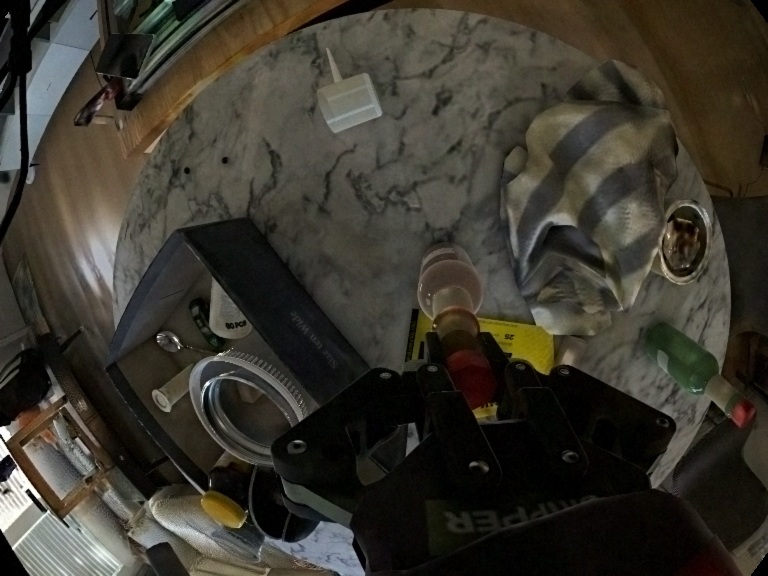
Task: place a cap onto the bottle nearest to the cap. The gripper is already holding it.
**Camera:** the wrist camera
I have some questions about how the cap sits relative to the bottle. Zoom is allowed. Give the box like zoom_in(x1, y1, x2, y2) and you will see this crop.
zoom_in(400, 320, 520, 440)
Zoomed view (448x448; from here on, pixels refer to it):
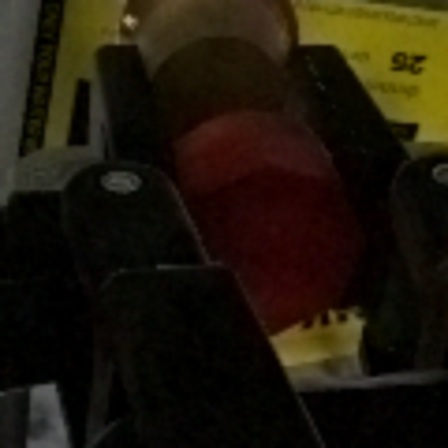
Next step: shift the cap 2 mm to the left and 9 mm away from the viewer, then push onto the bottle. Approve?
Not yet. That move goes the wrong way. Swing the cap's back end 7° to the left, pivoting on its leading end. Shift the cap 2 mm to the left and 9 mm toward the viewer. Then push it straight on.
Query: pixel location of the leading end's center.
[243, 194]
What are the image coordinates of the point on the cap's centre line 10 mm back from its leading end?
[259, 236]
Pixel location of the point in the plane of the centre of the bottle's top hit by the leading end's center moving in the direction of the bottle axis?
[238, 159]
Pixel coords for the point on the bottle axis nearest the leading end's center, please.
[221, 134]
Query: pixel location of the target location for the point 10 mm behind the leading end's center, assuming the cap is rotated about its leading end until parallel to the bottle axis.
[249, 238]
